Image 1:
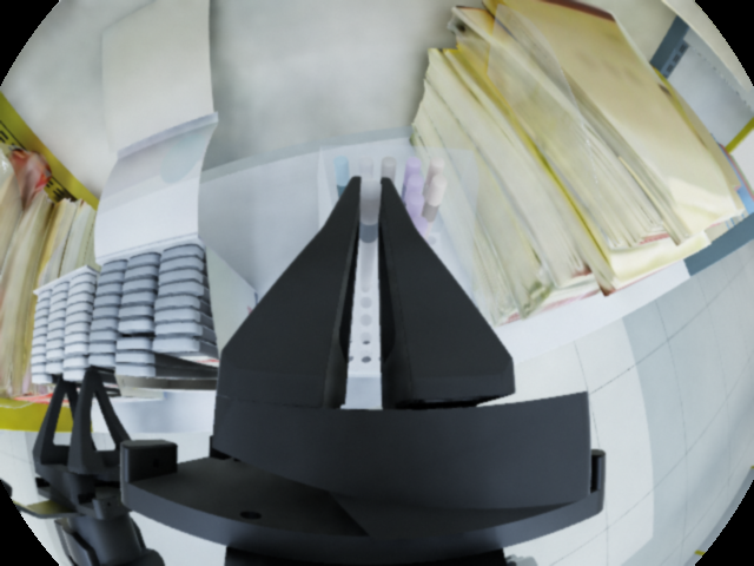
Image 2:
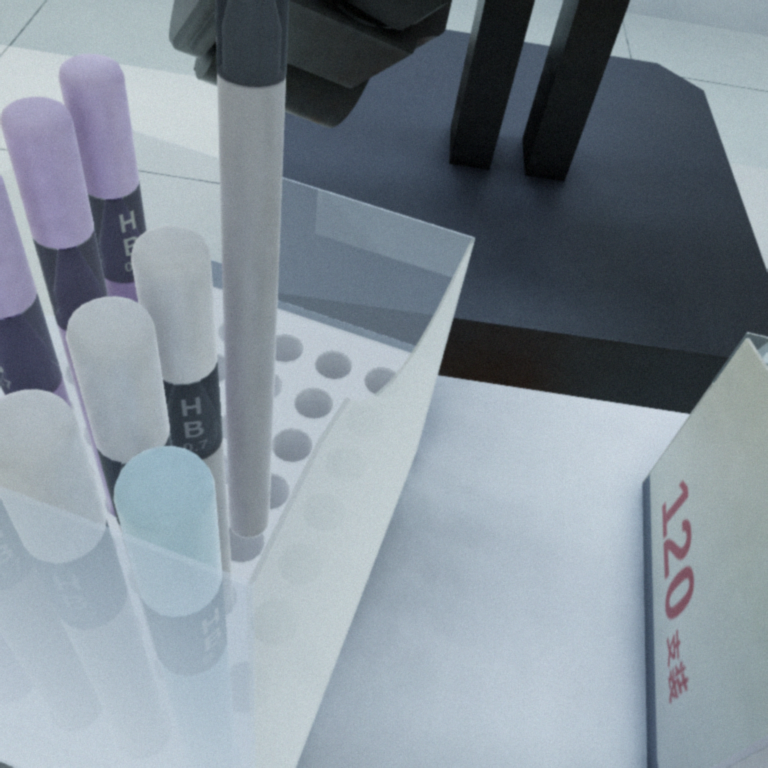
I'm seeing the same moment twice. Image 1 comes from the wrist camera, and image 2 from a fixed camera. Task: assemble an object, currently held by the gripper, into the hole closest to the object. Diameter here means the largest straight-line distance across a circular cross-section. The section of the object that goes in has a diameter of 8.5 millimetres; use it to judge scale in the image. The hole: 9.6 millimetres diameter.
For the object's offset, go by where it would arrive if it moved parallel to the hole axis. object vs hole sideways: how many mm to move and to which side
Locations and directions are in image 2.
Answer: 2 mm, left
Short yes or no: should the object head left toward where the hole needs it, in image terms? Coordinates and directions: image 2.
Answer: Yes
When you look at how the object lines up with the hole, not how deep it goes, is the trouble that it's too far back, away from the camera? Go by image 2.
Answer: Yes
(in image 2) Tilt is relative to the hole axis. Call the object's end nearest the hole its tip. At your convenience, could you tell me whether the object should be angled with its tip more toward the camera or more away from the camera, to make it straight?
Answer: Away
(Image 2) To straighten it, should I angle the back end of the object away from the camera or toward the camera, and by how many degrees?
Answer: Toward the camera, 6 degrees
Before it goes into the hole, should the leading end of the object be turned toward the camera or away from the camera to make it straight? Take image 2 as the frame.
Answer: away
